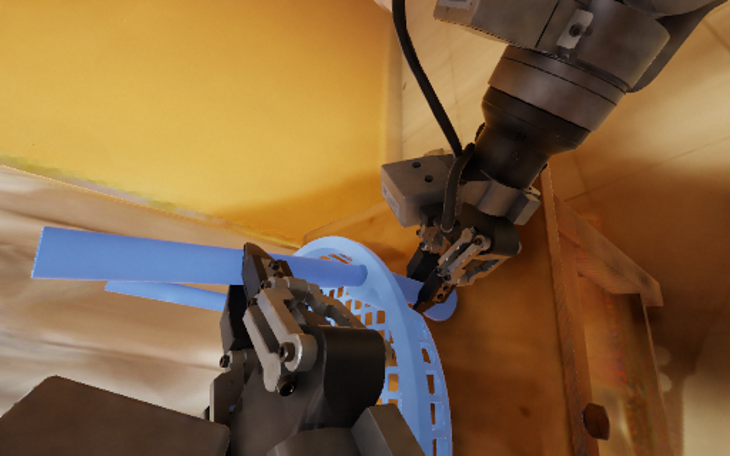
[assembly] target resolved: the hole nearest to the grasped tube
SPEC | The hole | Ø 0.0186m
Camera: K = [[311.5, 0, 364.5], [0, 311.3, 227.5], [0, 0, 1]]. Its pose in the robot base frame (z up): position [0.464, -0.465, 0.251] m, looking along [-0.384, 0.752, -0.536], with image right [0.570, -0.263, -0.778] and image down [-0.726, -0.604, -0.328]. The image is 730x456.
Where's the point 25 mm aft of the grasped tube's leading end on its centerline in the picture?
(332, 274)
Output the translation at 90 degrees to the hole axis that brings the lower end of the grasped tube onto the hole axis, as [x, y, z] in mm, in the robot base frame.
[2.6, -0.8, 0.0]
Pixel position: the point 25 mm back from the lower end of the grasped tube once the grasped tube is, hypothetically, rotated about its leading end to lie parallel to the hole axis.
(329, 267)
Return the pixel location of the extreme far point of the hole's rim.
(354, 273)
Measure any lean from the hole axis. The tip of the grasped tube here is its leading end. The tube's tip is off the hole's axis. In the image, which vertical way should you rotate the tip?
Down
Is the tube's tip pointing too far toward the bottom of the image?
No
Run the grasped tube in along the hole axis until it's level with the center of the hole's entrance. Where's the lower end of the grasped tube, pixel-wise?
(358, 276)
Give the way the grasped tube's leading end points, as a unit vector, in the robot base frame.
[-0.01, 0.27, -0.96]
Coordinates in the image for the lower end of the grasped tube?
(355, 275)
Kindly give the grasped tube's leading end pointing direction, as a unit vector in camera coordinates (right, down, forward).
[0.67, 0.16, 0.72]
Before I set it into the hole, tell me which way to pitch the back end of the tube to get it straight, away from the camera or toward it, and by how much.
Away from the camera by 13°
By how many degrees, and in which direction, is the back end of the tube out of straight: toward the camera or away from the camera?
13°, toward the camera
